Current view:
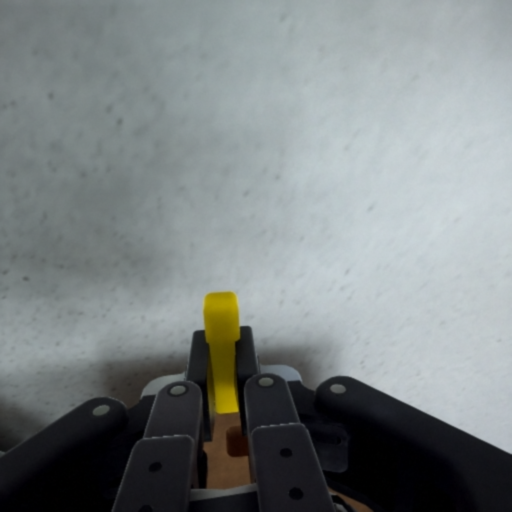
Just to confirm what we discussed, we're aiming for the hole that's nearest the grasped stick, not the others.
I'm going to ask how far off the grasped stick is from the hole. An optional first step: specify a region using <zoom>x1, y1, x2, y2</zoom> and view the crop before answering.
<zoom>120, 290, 330, 500</zoom>
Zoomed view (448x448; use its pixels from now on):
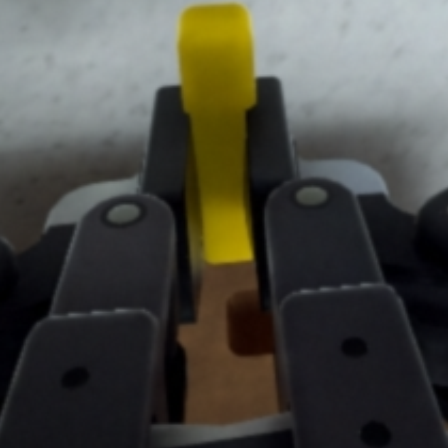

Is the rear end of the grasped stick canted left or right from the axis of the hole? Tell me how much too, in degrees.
Left, 1°
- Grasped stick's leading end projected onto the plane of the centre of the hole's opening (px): (236, 324)
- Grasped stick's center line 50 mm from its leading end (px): (214, 31)
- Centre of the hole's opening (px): (259, 321)
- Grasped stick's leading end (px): (231, 242)
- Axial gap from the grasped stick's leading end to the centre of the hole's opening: 31 mm
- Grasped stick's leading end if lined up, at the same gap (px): (257, 239)

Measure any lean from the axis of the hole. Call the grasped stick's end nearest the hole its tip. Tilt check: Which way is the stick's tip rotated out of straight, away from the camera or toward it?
The tip is rotated 7° toward the camera.

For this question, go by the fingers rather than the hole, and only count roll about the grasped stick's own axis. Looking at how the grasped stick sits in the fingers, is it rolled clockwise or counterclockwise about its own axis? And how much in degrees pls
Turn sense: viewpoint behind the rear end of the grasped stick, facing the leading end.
0°
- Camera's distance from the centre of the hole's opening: 19.0 cm
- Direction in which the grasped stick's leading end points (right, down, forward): [0.02, 0.88, 0.48]

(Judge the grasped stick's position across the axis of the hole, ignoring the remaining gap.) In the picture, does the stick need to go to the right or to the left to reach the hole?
It needs to go to the right.
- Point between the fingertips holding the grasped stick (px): (223, 131)

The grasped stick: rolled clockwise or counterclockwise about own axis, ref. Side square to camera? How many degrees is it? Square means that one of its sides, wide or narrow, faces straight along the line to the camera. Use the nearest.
Clockwise, 2°
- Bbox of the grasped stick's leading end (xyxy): [201, 216, 262, 270]
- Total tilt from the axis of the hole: 7°
